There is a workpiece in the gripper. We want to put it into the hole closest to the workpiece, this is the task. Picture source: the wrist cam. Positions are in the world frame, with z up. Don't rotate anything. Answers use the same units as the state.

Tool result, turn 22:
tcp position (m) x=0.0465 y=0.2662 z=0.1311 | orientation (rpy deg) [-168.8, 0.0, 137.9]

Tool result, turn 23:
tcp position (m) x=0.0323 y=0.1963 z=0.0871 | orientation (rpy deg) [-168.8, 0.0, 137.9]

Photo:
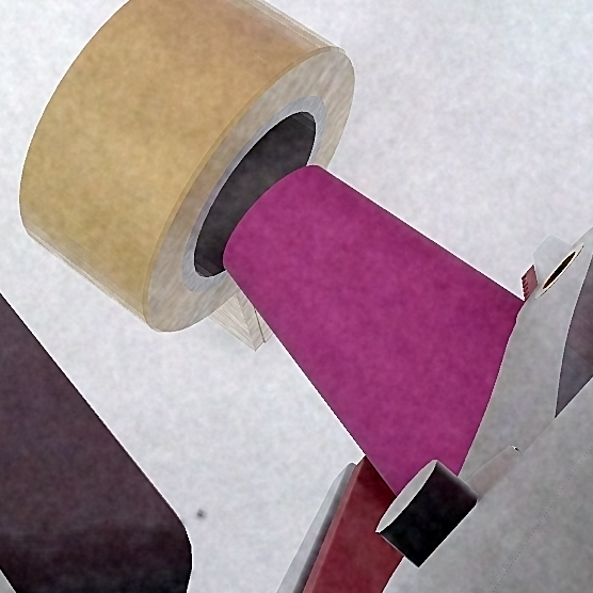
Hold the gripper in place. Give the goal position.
x=0.0323 y=0.1963 z=0.0871
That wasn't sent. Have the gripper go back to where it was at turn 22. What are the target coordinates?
x=0.0465 y=0.2662 z=0.1311
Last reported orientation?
[-168.8, 0.0, 137.9]
